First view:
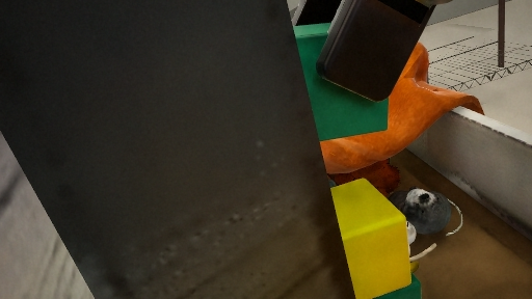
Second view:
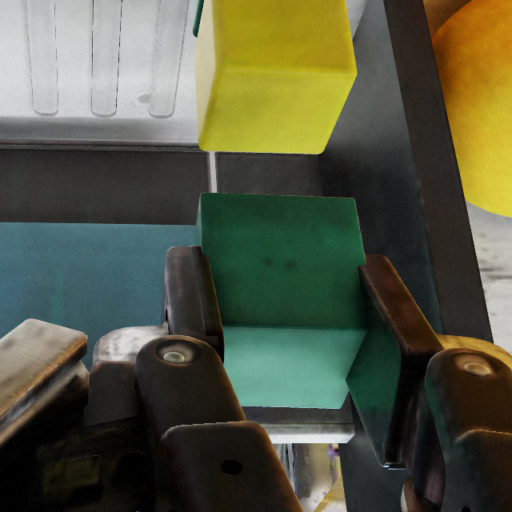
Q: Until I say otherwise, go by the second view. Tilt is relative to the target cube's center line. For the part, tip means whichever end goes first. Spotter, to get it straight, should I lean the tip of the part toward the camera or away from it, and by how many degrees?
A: Toward the camera, 10°
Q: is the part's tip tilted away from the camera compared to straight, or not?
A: yes
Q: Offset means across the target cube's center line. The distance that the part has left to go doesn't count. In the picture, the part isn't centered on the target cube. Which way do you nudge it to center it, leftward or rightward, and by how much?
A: Rightward, 4.0 mm
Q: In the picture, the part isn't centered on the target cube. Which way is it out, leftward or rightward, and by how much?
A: Leftward, 4.0 mm
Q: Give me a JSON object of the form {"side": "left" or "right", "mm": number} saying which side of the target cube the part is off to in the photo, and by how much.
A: {"side": "left", "mm": 4.0}
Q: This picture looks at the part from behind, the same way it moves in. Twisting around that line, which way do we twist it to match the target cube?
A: Clockwise.
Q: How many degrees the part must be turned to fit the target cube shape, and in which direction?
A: 2° clockwise
